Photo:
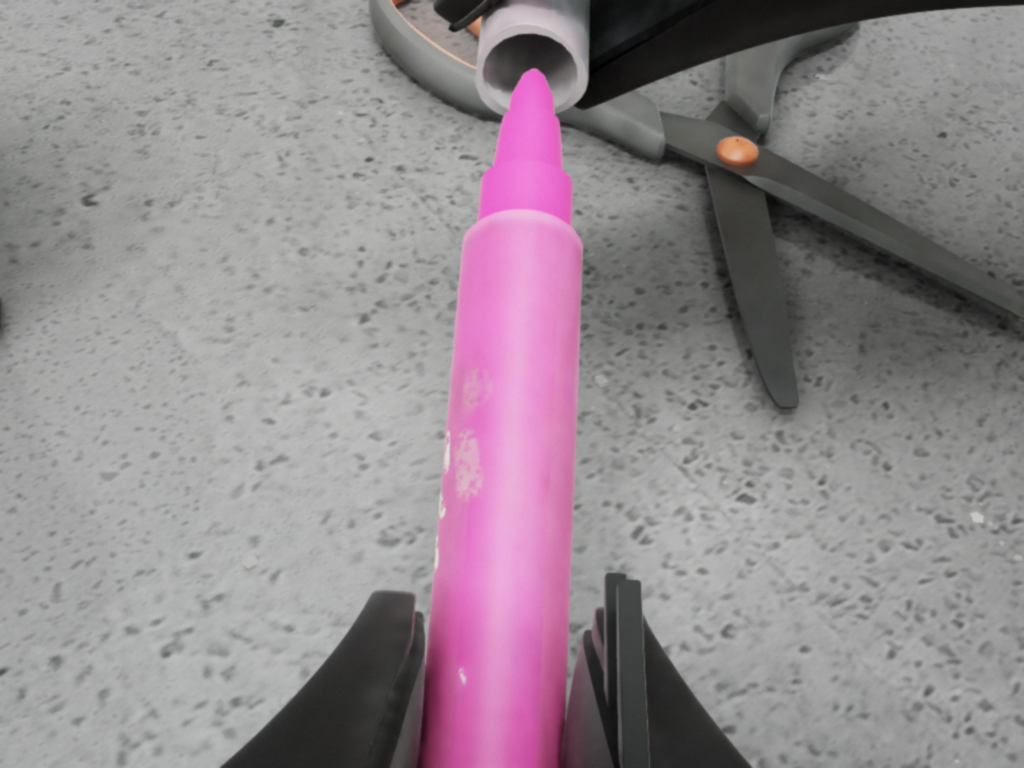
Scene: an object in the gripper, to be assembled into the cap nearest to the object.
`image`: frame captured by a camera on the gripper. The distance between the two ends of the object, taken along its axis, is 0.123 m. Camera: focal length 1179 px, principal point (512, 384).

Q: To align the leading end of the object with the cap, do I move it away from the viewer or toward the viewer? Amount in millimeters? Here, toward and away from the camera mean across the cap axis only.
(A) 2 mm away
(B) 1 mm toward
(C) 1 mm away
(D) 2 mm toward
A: C

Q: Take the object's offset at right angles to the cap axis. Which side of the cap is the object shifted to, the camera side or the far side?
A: The camera side, 1 mm.
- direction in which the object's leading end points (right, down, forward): [0.06, -0.93, 0.37]
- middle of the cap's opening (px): (530, 74)
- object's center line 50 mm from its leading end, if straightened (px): (517, 354)

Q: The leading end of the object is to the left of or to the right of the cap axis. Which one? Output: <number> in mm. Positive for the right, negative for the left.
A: 0

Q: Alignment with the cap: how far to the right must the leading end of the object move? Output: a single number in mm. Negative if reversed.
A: 0

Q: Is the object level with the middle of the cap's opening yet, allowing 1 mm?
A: yes
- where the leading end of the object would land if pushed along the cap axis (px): (534, 69)
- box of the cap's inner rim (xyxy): [483, 33, 577, 113]

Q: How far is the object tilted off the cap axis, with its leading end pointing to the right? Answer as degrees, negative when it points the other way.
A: 0
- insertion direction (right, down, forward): [0.05, -0.76, 0.65]

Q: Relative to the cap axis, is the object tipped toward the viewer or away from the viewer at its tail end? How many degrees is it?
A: away, 19°
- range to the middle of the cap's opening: 16.1 cm
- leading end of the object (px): (534, 71)
